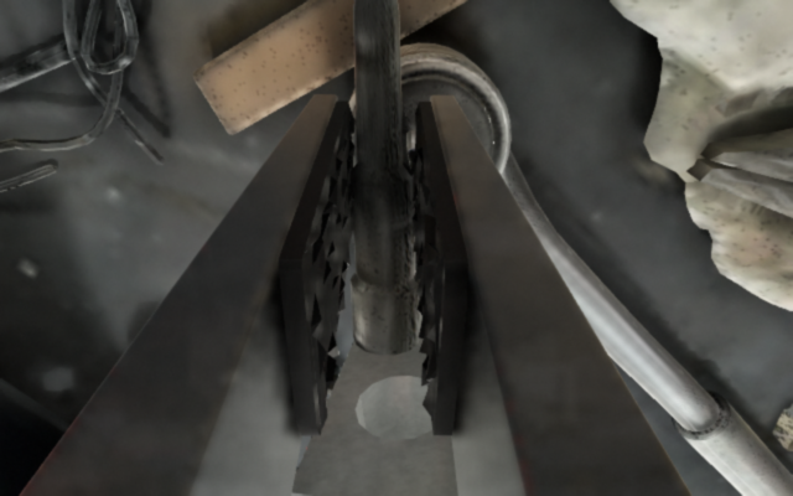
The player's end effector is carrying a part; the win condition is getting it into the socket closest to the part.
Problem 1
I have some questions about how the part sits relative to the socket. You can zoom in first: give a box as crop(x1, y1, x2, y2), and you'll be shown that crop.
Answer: crop(110, 6, 600, 496)
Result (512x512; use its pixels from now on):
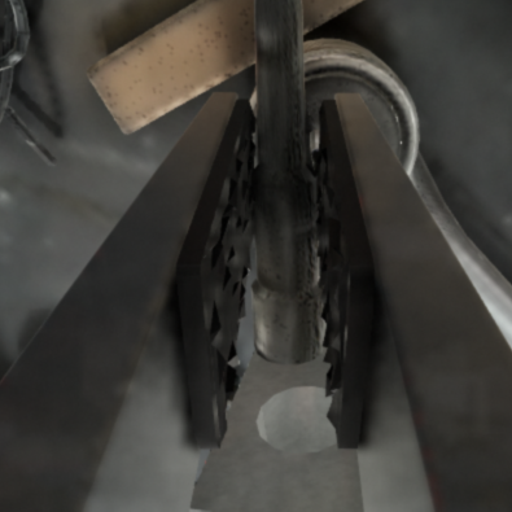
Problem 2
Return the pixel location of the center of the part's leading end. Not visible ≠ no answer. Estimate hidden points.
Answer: (289,344)
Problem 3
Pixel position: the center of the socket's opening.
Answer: (304,417)
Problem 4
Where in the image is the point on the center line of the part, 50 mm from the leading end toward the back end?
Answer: (281,77)
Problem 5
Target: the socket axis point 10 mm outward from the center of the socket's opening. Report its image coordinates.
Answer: (300,378)
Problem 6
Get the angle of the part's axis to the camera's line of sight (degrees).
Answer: 53°
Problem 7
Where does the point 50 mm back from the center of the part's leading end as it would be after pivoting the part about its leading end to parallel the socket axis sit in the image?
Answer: (257,78)
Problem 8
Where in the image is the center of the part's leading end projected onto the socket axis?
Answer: (298,360)
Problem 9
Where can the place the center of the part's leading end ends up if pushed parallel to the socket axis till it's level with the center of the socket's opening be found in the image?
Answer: (296,399)
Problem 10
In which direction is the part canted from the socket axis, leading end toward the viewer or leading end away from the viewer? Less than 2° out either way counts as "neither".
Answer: neither
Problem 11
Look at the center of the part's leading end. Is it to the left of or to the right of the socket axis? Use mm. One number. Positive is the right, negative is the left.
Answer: -1.3
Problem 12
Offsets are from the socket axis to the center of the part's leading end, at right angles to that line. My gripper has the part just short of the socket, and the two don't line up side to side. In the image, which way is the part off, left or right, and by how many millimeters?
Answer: Left, 1.3 mm
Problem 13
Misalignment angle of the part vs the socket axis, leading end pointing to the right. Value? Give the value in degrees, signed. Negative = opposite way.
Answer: -4
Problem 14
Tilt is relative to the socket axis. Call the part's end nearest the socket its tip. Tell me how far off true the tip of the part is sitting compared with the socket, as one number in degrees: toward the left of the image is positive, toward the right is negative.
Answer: 4°
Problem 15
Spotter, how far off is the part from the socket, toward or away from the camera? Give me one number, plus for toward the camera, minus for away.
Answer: -5.2 mm
